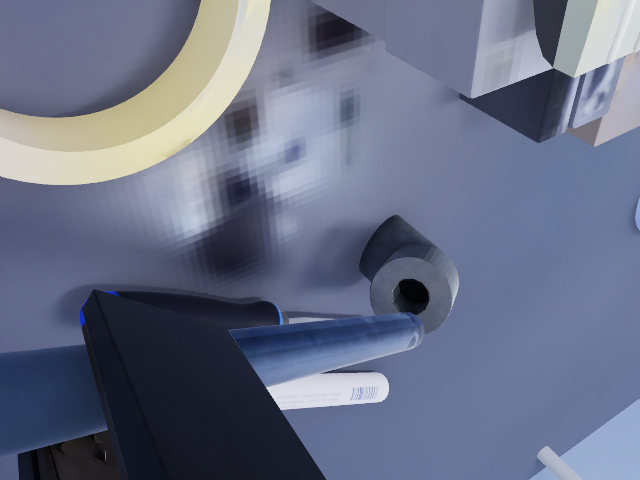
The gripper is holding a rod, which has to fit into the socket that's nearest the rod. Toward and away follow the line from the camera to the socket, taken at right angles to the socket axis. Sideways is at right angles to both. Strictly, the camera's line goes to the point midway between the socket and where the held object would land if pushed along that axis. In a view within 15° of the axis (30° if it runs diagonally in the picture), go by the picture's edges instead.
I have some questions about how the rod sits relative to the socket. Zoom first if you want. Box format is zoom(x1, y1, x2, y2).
zoom(330, 210, 530, 410)
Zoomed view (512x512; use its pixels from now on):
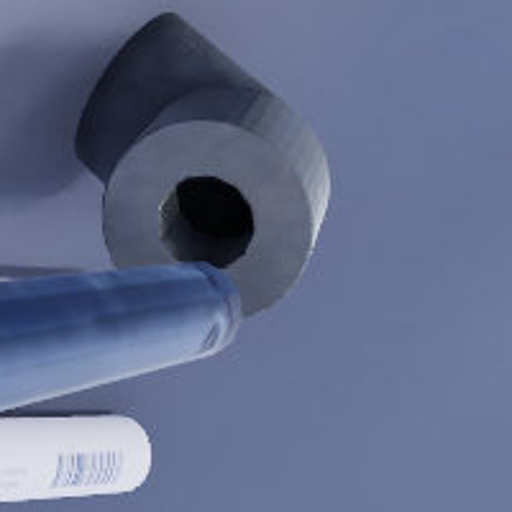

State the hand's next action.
Tilt the rod's rear end 15.0° to the right and 8.1° further from the camera, pivoting on its leading end. Move the rod 5.3 mm to the left and 5.2 mm nearer to the camera. Then slide it straight in.
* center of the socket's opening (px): (205, 223)
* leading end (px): (196, 308)
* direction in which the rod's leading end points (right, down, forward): [0.45, 0.07, 0.89]
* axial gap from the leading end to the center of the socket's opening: 21.8 mm
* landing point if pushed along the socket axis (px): (219, 266)
